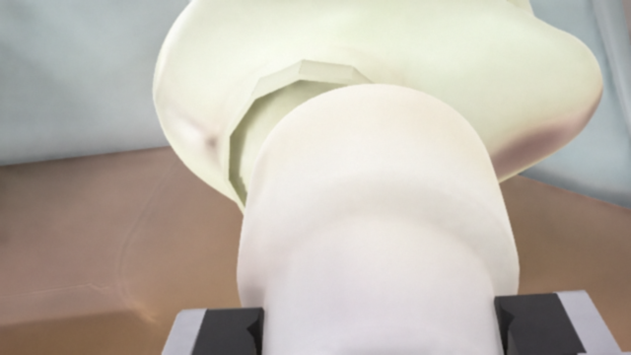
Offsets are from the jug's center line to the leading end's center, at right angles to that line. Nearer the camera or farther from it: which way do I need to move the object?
Farther from it.

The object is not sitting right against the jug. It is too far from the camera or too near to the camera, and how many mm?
Too near to the camera, by 1.2 mm.

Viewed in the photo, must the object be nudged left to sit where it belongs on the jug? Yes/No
Yes

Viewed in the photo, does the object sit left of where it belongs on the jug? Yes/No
No

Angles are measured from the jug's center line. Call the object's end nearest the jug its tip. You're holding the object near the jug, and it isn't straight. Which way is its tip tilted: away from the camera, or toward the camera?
toward
